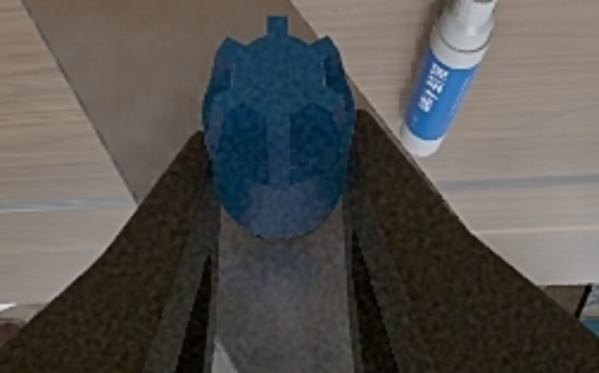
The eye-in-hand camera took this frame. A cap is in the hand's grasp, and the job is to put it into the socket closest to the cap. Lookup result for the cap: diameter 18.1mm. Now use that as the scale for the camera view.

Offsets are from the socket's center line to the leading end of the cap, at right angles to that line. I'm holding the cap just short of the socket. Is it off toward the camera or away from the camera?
It's off toward the camera.

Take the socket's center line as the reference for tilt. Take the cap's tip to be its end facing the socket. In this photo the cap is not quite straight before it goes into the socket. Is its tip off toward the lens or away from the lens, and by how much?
Toward the lens, 4°
